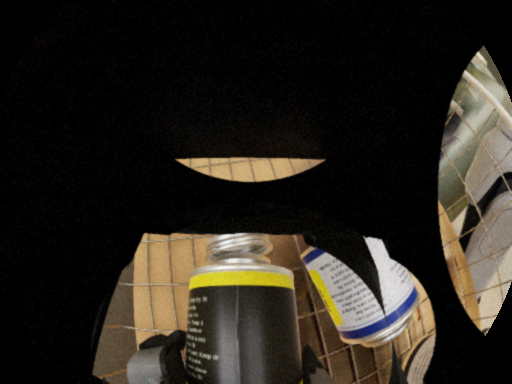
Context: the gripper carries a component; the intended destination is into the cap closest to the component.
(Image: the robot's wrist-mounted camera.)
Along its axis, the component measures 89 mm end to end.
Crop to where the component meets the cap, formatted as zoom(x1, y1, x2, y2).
zoom(130, 174, 340, 384)
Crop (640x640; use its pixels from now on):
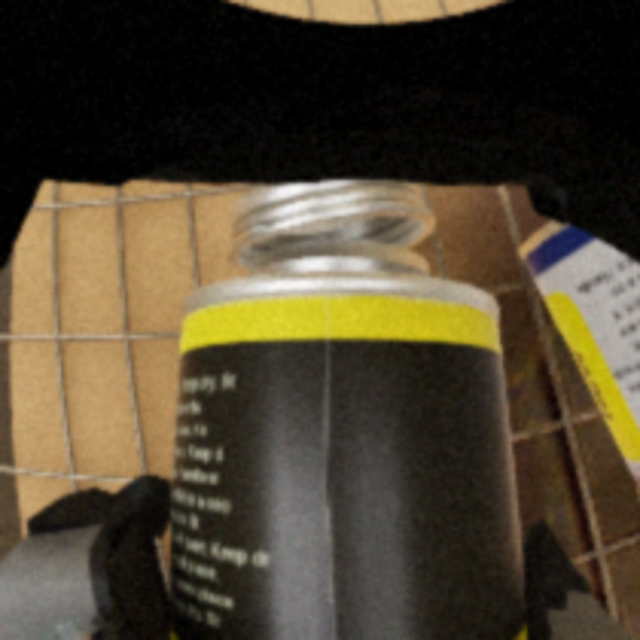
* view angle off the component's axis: 71 deg
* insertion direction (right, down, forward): [-0.22, -0.82, 0.53]
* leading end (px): [339, 273]
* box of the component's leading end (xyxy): [251, 239, 428, 298]
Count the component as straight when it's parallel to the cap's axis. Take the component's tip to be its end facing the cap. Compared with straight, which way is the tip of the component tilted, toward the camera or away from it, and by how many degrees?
Away from the camera, 8°
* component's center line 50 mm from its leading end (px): [343, 495]
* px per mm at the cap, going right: 4.4
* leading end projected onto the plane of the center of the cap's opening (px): [334, 248]
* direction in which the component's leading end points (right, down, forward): [-0.04, -0.75, 0.66]
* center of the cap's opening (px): [332, 248]
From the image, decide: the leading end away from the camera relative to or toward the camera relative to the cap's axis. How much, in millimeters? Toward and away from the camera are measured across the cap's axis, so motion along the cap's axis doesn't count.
Can't tell exactly from this view: somewhere between 3.0 mm toward and 10.0 mm away. I'd look again from closer, or from another side.
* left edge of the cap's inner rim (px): [239, 264]
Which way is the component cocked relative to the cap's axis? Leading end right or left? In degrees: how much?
right, 11 deg
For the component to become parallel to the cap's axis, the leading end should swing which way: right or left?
left
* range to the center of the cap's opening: 13.2 cm
